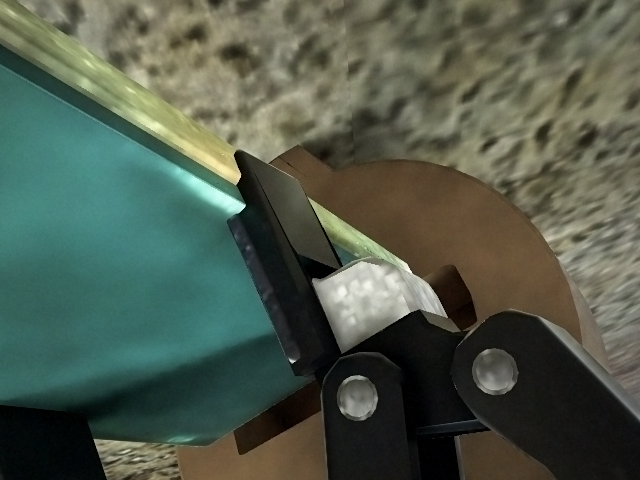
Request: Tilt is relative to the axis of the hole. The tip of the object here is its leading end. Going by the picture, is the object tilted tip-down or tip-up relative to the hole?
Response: tip-up
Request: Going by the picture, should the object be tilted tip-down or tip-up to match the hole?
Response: tip-down
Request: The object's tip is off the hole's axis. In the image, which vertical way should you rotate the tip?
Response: Down
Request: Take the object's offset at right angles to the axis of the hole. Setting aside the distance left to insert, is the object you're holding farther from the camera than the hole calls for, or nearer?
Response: Farther
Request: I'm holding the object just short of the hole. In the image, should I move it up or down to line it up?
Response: up
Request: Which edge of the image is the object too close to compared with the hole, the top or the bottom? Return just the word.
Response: bottom
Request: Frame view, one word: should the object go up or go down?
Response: up
